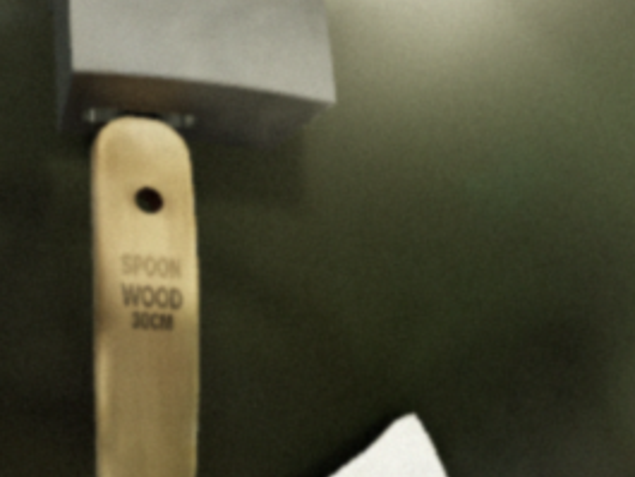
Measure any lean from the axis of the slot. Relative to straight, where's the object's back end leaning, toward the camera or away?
It's leaning toward the camera.
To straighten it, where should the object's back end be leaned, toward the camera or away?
It should be leaned away from the camera.
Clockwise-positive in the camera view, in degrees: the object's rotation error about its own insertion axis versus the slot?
8°
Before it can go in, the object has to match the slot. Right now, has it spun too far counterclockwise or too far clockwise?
clockwise
